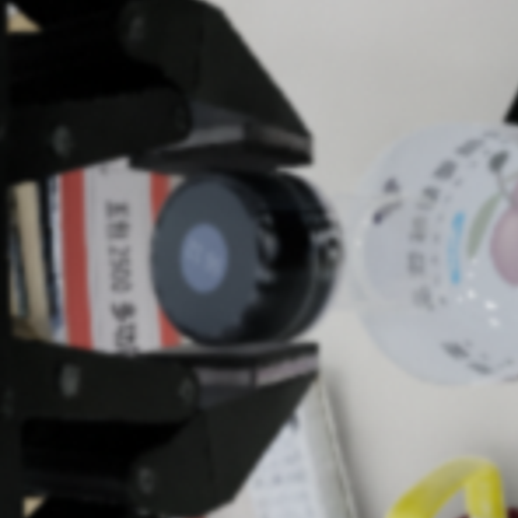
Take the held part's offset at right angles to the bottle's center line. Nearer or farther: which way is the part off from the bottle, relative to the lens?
Nearer
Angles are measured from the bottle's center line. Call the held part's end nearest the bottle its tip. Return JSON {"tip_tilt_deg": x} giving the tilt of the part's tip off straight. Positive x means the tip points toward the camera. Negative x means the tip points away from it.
{"tip_tilt_deg": -3}
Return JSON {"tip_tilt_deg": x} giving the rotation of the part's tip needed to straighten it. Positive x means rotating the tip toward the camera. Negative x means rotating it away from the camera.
{"tip_tilt_deg": 3}
